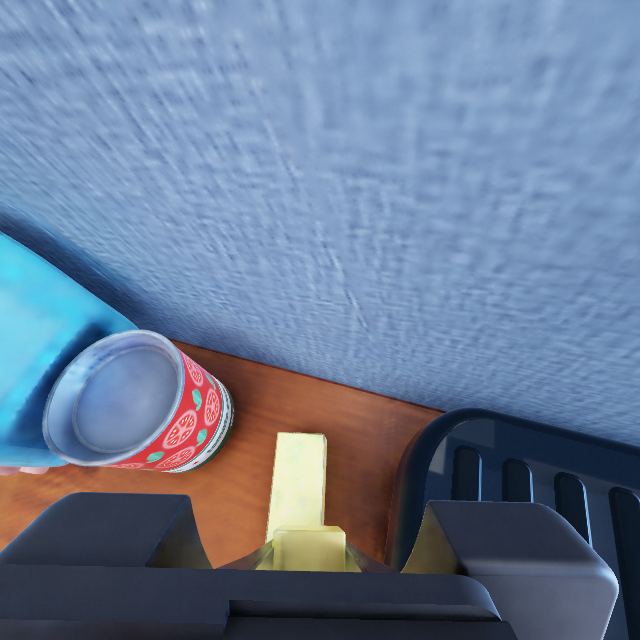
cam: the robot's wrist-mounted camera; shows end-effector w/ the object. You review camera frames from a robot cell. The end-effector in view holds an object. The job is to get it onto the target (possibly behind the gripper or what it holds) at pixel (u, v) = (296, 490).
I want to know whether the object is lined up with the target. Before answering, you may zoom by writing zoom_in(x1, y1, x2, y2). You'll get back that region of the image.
zoom_in(140, 320, 460, 640)
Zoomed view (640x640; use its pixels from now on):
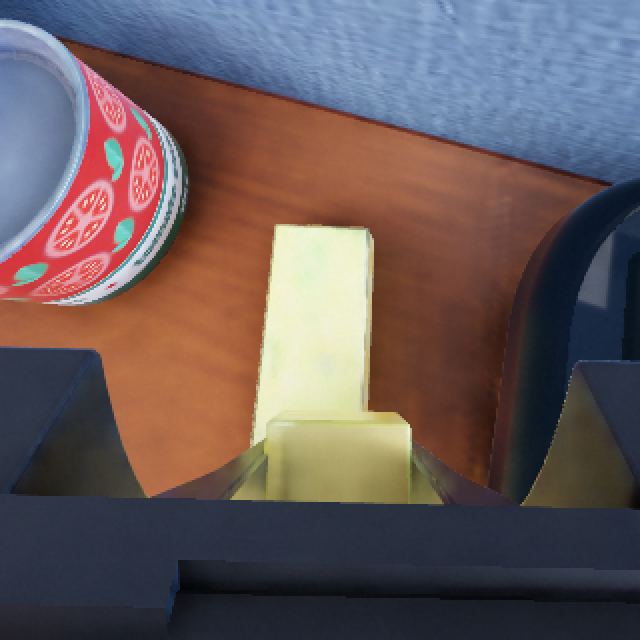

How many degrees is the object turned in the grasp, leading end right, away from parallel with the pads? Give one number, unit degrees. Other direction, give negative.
0

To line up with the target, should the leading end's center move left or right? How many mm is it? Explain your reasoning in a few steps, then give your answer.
Leading end at (338, 492), target at (313, 340)
Gap along the axis ≈ 17.0 mm
Pushed straight on, it lands at (345, 475)
Its miss has a component of 35.0 px right
Scale that way ≈ 3.74 px/mm
Offset = 35.0 / 3.74 = 9.4 mm
Answer: left, 9.4 mm

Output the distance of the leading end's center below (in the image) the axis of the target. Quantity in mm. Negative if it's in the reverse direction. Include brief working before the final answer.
Leading end at (338, 492), target at (313, 340)
Gap along the axis ≈ 17.0 mm
Pushed straight on, it lands at (345, 475)
Its miss has a component of 133.7 px down in the image
Scale that way ≈ 4.53 px/mm
Offset = 133.7 / 4.53 = 29.5 mm
Answer: 29.5

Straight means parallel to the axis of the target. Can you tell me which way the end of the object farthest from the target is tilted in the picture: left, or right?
Right

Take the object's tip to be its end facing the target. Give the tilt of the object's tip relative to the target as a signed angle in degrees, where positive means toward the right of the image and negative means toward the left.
-5°

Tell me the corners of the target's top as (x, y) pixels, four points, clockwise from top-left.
(274, 222), (370, 226), (360, 483), (245, 474)

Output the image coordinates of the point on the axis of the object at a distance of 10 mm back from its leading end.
(338, 500)

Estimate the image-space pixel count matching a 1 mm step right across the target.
3.6

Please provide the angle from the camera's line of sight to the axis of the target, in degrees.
8 deg

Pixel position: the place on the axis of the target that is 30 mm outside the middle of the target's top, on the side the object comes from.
(295, 344)

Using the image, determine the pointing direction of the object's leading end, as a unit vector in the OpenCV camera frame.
[-0.02, 0.52, 0.85]

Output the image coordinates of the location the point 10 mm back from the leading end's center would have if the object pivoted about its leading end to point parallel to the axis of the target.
(333, 503)

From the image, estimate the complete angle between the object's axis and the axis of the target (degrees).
6 deg

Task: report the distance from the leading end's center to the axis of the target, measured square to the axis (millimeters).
30.9 mm
